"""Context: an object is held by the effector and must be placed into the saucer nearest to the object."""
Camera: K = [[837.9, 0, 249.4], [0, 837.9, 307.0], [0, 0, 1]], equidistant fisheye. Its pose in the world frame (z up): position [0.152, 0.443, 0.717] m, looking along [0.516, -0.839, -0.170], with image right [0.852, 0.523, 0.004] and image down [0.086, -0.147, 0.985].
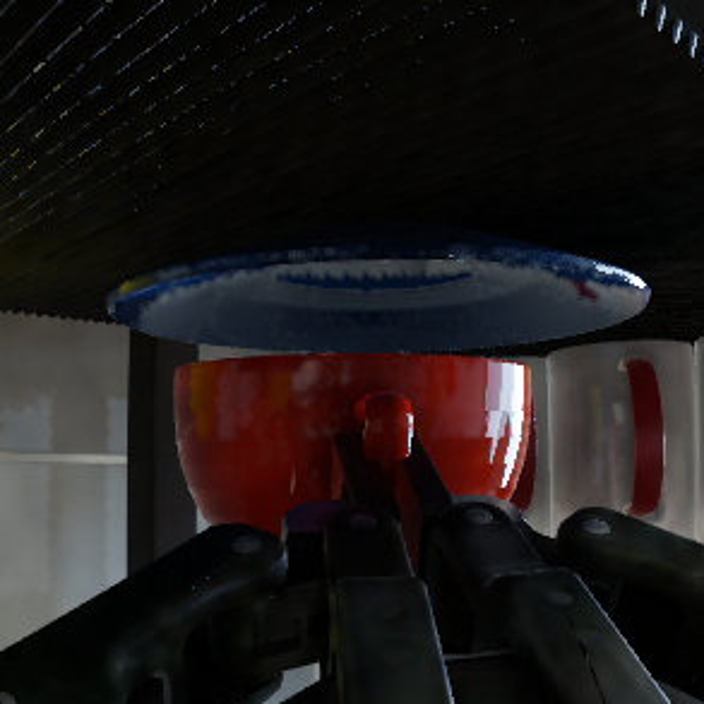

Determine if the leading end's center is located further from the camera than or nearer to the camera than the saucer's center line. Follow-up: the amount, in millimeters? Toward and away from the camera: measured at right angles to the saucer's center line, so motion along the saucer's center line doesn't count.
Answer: Can't tell exactly from this view: probably between 13 mm nearer and 4 mm further. A closer look or another angle would help.
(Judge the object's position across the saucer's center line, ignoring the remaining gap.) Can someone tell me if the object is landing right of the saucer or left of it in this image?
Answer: It's landing left of it.
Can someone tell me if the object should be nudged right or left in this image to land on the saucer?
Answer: It should be nudged right.
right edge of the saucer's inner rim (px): [614, 309]
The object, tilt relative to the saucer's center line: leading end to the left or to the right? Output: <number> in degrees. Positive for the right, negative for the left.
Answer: 1
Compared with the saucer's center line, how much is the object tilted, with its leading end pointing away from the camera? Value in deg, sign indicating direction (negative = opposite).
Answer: 0
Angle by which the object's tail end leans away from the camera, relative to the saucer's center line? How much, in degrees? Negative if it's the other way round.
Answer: 0
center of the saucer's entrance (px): [372, 316]
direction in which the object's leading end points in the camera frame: [0.01, -0.99, 0.17]
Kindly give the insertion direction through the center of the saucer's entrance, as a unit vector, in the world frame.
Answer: [0.00, 0.00, -1.00]
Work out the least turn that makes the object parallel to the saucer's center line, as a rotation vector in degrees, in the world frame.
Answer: [-1, 1, 0]
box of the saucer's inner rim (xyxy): [119, 260, 623, 347]
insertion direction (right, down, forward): [0.00, -0.99, 0.17]
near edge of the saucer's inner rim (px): [374, 260]
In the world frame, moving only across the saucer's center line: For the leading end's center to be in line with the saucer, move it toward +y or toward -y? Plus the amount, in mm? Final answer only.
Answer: 4 mm +y
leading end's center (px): [352, 371]
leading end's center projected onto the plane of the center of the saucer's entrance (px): [351, 317]
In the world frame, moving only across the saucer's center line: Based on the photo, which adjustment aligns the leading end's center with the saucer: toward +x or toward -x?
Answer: +x
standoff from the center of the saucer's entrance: 14 mm
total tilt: 1°
